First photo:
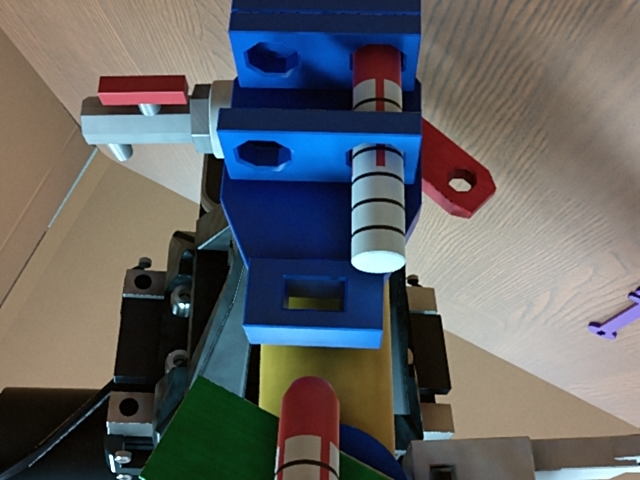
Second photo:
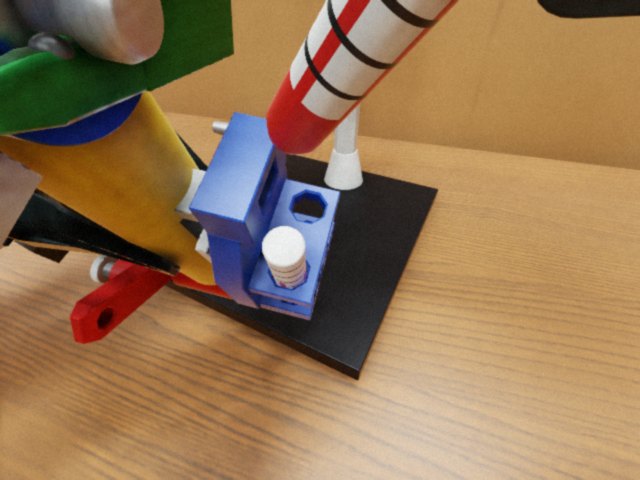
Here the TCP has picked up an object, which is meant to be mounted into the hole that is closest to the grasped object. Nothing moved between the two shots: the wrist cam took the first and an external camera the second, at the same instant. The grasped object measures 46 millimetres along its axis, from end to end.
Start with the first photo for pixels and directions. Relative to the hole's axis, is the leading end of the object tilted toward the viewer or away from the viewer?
away

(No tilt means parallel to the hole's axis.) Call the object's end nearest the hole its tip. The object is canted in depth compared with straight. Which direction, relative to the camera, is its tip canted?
Away from the camera

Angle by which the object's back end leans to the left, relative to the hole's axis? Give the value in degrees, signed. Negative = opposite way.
1

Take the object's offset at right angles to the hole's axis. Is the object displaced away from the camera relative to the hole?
No

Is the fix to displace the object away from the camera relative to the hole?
Yes

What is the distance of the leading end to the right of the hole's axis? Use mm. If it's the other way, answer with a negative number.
10.0

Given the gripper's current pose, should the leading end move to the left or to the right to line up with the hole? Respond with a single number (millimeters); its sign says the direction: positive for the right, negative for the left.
-10.0
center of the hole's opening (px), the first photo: (264, 155)
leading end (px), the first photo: (310, 389)
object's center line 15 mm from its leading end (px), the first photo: (306, 471)
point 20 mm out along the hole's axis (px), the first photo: (256, 258)
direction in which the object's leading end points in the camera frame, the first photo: [0.03, -0.64, 0.77]
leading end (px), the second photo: (288, 135)
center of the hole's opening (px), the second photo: (308, 206)
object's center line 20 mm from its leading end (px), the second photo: (361, 35)
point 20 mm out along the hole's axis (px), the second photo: (307, 166)
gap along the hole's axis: 41.8 mm
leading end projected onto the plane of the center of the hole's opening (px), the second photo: (298, 236)
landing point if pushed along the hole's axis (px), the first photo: (319, 157)
